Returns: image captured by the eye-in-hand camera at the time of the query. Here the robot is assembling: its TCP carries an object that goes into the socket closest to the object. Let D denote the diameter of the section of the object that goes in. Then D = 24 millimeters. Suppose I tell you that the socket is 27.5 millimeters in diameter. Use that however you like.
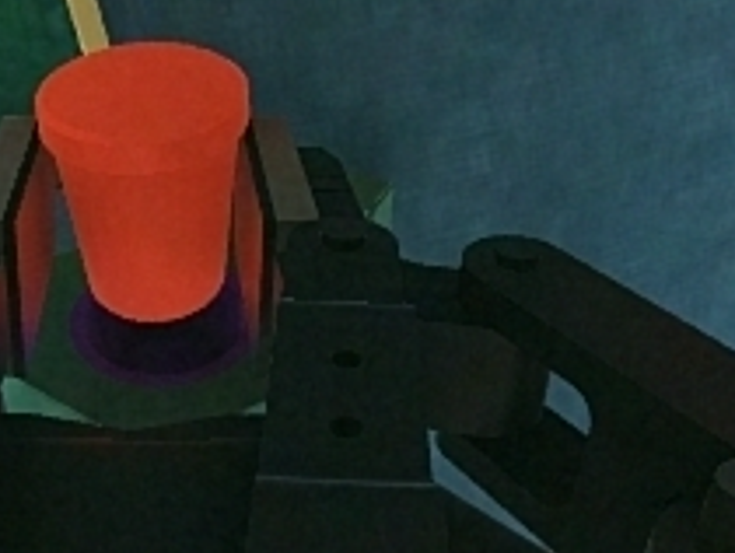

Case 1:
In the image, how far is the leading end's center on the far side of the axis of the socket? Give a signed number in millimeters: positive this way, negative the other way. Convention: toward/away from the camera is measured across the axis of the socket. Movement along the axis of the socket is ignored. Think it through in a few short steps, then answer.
Leading end at (157, 281), socket at (165, 318)
Gap along the axis ≈ 17.9 mm
Pushed straight in, it lands at (164, 363)
Its miss has a component of 45.1 px to the near side
Scale that way ≈ 4.05 px/mm
Offset = 45.1 / 4.05 = 11.1 mm
So: -11.1
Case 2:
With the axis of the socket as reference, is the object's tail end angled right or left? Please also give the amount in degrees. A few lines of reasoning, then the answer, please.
Leading end at (157, 281)
30 mm back along its center line: (143, 111)
If it were straight, that would be at (143, 114)
The difference has a component of 0.4 px right
At about 7.27 px/mm, that's 0.4 / 7.27 = 0.1 mm
Its tail end leans asin(0.1 / 30) = 0° that way
So: 0°
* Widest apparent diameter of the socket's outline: 161 px
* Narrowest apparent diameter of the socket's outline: 106 px
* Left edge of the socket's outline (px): (84, 324)
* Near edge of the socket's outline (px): (170, 374)
